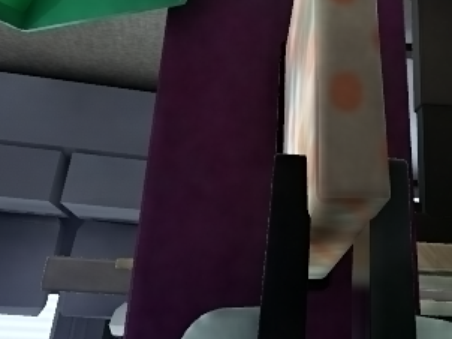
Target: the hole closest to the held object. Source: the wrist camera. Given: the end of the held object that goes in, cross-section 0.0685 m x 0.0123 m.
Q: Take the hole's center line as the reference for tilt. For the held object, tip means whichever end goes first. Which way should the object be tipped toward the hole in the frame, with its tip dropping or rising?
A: rising

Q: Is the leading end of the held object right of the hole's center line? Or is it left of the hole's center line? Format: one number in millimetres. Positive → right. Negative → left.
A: 0

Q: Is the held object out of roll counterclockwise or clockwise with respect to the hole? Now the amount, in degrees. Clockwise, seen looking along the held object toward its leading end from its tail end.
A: Counterclockwise, 1°

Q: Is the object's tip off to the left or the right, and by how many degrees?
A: The left, 2°

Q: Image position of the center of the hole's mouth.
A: (304, 154)

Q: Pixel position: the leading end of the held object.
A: (303, 151)

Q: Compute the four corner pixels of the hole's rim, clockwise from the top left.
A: (280, 39), (333, 41), (332, 291), (269, 290)

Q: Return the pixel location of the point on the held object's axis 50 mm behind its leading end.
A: (319, 78)

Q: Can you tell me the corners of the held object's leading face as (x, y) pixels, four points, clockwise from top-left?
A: (285, 47), (322, 48), (326, 279), (280, 279)

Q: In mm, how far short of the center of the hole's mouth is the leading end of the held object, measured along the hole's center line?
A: Unclear when looking along the axis: about 0 to 7 mm. A side view would settle it.

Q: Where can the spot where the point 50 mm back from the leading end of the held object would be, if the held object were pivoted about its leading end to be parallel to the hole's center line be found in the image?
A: (312, 102)

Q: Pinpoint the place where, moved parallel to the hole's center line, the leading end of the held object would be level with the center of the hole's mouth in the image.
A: (303, 154)
